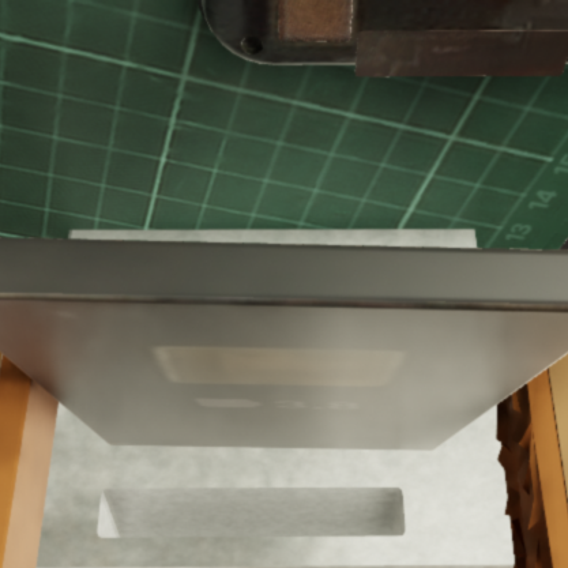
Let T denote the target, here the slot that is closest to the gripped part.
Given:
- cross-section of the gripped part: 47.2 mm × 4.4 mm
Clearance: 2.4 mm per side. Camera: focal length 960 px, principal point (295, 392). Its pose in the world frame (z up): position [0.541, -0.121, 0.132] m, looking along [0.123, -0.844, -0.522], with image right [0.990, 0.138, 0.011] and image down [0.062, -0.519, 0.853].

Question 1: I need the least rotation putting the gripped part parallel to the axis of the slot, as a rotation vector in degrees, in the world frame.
[-21, -3, 1]
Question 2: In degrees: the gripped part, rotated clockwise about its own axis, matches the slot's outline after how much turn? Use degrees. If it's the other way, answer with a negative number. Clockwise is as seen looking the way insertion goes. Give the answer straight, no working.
-1
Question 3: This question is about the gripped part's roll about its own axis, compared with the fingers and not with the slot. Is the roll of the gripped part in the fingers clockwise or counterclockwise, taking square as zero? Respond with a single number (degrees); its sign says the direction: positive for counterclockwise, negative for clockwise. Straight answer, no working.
0
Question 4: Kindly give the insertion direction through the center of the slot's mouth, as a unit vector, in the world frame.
[0.13, -0.99, 0.00]
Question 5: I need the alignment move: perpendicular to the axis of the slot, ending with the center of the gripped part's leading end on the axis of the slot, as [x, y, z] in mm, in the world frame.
[-3.7, -0.5, -0.8]
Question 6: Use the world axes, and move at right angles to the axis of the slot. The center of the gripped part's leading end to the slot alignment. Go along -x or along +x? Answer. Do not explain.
-x
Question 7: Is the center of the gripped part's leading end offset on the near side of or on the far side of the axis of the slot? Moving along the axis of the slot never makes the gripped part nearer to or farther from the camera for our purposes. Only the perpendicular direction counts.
Near side
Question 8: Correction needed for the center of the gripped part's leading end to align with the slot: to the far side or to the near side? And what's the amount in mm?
1.0 mm to the far side
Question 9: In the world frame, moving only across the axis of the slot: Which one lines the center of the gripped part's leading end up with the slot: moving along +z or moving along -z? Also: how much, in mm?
0.8 mm -z
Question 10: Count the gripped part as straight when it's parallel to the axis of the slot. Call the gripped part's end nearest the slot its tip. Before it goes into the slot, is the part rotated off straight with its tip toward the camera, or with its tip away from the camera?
It's rotated with its tip away from the camera.
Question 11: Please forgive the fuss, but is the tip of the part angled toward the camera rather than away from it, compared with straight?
No
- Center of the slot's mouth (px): (251, 511)
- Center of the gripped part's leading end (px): (272, 433)
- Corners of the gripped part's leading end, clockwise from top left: (109, 415), (434, 421), (434, 451), (107, 445)
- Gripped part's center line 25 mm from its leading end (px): (273, 404)
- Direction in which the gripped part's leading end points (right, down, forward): [-0.03, 0.18, 0.98]
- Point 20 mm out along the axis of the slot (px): (248, 457)
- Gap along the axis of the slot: 28.8 mm
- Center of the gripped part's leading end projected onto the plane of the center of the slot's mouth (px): (274, 516)
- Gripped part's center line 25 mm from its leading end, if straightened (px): (269, 334)
